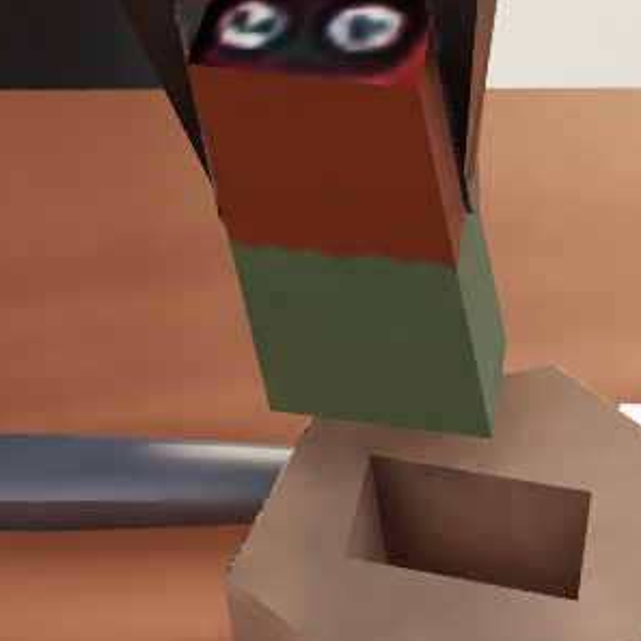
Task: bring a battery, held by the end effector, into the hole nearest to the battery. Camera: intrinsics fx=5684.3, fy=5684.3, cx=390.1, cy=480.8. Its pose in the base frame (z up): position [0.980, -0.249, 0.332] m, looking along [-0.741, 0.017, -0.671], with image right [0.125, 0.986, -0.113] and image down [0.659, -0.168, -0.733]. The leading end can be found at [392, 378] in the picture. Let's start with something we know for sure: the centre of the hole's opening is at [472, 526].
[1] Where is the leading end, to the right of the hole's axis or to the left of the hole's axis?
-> Left
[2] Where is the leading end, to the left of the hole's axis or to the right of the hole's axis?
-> Left
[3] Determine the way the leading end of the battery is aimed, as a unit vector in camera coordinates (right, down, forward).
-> [0.17, 0.75, 0.64]
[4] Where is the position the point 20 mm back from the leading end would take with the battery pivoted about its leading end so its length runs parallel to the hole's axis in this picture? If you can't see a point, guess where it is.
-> [371, 240]
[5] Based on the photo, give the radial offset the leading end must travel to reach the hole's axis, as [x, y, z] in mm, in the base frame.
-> [15.2, 5.8, 0.0]
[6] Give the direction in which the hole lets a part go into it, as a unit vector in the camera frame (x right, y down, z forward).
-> [0.11, 0.73, 0.67]
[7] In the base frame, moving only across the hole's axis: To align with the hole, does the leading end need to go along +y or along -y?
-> +y
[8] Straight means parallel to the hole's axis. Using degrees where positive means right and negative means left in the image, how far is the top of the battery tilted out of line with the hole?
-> -3.1°
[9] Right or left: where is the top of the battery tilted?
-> left
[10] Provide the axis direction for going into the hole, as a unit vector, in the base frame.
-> [0.00, 0.00, -1.00]
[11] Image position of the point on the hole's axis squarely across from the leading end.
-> [462, 460]
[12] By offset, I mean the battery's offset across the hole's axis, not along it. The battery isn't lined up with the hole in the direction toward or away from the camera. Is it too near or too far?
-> Too far
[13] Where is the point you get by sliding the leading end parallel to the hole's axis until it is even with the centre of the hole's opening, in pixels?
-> [402, 444]
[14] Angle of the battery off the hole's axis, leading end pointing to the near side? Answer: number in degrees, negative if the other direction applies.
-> 2.5
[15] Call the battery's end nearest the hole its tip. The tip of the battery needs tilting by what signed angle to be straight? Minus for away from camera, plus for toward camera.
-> -2.5°
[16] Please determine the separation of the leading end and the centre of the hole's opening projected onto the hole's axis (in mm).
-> 9.8
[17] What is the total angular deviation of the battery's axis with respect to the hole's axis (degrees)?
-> 3.9
